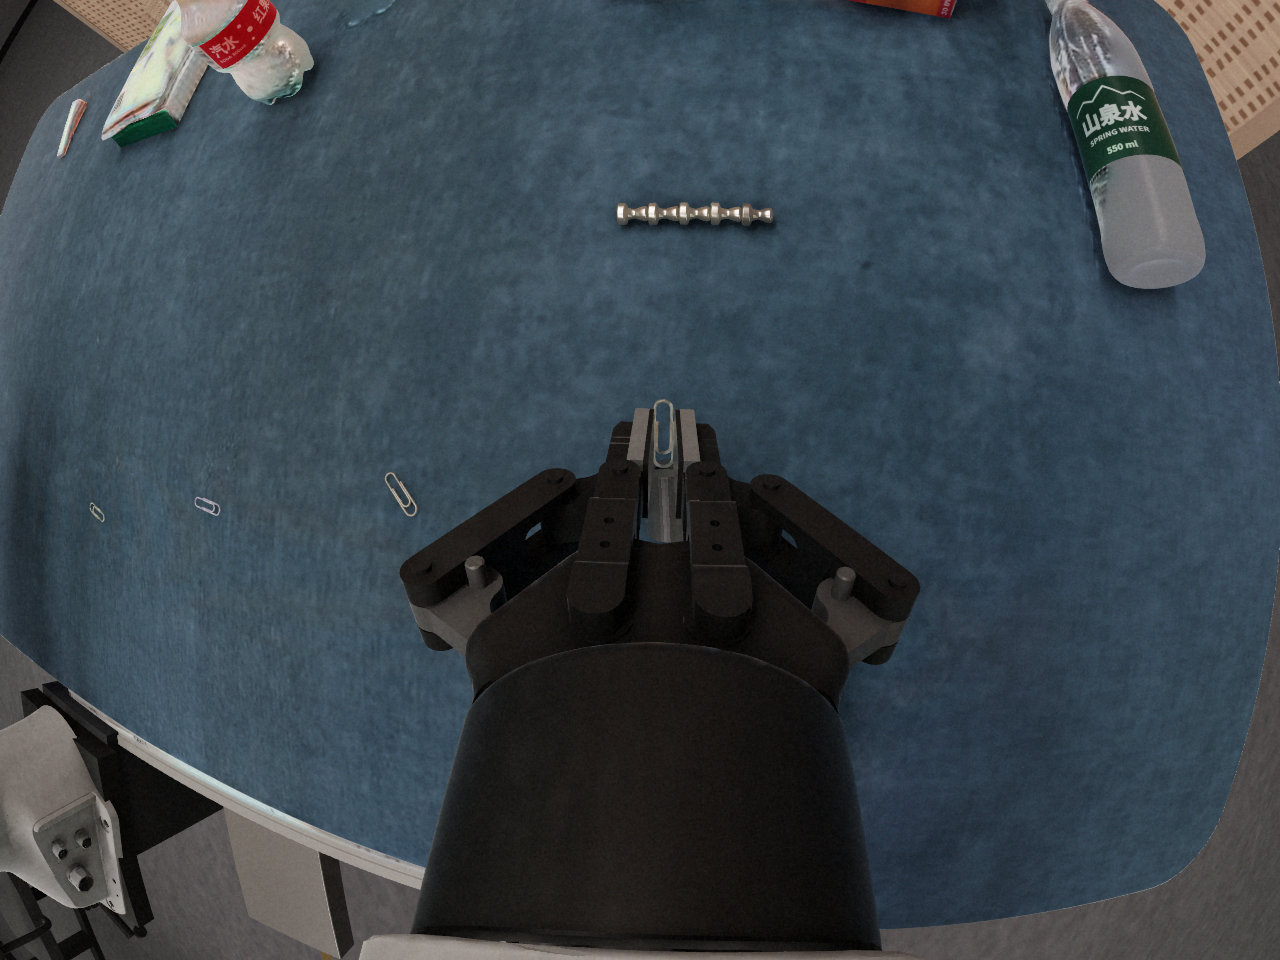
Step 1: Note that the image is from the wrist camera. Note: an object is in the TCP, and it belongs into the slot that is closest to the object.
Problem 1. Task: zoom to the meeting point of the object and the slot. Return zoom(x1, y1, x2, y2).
zoom(600, 380, 720, 500)
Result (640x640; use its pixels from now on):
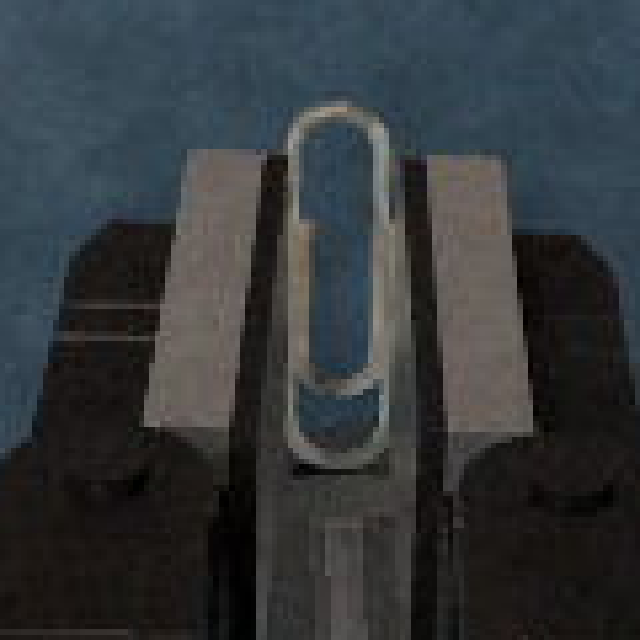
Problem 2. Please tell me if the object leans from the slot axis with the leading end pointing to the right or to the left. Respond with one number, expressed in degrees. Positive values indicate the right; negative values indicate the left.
-4.0
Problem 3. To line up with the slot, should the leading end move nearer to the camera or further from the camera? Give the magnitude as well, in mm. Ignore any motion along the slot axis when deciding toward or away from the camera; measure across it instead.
Further, 1 mm
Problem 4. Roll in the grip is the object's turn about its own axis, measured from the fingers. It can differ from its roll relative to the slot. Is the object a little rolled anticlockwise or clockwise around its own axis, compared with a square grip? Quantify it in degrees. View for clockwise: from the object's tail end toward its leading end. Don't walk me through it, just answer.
Clockwise, 0.9°
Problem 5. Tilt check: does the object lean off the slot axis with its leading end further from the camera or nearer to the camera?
Further
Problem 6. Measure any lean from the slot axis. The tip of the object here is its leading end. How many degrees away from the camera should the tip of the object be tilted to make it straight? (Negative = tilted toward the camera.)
-11.0°
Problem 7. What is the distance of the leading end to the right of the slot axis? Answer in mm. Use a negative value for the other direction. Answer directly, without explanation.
-2
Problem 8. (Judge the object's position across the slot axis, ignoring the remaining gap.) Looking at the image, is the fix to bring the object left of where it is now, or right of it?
The fix is to bring it right.
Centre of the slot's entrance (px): (359, 468)
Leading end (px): (336, 467)
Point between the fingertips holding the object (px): (339, 329)
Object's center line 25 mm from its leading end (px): (344, 151)
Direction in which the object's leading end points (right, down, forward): [0.00, 0.83, 0.56]
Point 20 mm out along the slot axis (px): (345, 199)
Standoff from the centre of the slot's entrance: 1 mm
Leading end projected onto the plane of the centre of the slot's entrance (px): (336, 477)
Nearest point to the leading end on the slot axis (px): (358, 458)
